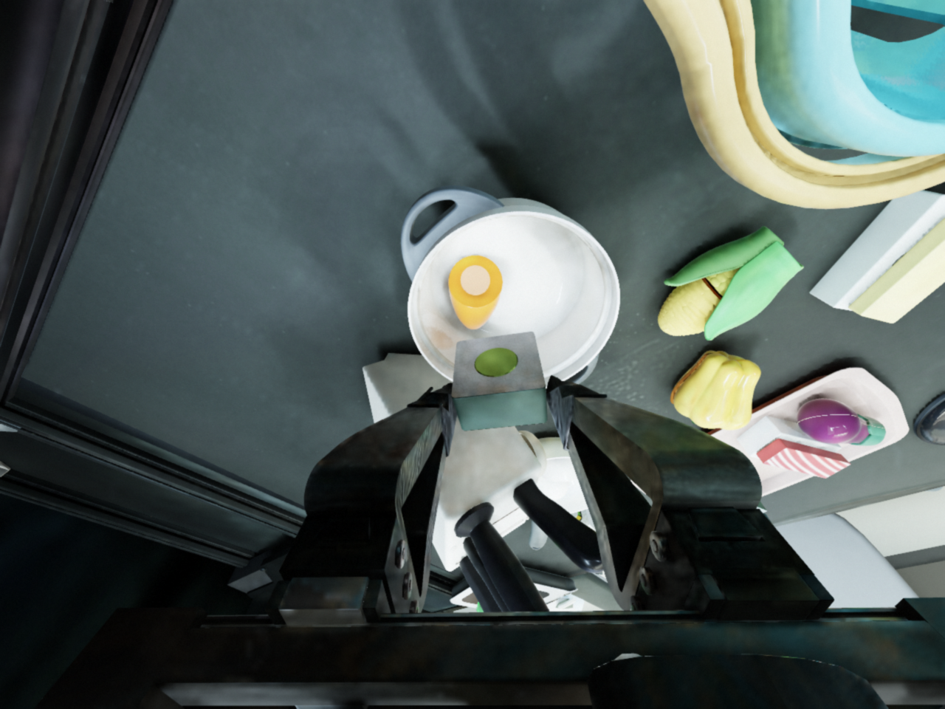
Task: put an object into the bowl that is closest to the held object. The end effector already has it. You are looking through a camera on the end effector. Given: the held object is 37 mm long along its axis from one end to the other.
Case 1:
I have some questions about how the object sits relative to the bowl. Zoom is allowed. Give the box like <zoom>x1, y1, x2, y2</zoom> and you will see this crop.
<zoom>280, 180, 670, 570</zoom>
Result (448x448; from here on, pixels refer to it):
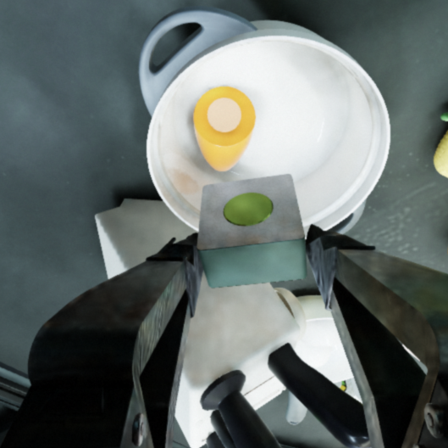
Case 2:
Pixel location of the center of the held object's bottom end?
(249, 198)
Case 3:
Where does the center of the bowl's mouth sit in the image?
(266, 161)
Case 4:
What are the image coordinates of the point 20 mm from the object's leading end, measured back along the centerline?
(251, 231)
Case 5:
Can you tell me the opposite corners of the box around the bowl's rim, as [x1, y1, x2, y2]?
[150, 39, 387, 244]
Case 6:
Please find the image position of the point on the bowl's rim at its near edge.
(255, 41)
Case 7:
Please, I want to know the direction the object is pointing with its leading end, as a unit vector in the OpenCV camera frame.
[0.02, -0.63, 0.78]
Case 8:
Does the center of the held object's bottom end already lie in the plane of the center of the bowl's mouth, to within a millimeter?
no
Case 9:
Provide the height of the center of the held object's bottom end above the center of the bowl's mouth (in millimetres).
30
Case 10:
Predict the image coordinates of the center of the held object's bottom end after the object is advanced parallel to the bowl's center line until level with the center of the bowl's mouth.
(247, 161)
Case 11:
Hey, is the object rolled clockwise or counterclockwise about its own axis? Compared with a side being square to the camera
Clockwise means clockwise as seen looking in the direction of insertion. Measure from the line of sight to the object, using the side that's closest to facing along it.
counterclockwise
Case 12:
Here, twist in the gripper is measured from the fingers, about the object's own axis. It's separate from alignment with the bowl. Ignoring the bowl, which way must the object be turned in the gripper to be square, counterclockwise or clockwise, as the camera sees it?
It must be turned clockwise in the gripper.
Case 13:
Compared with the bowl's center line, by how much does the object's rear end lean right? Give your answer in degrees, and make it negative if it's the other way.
-1
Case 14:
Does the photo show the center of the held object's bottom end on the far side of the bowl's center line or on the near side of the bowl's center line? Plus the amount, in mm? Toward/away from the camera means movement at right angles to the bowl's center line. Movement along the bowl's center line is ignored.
2 mm to the near side
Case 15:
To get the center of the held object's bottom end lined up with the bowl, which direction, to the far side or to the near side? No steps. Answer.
far side
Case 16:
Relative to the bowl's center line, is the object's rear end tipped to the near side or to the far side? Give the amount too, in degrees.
1° to the far side
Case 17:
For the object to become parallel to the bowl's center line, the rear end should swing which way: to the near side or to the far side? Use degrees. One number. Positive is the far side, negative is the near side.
-1
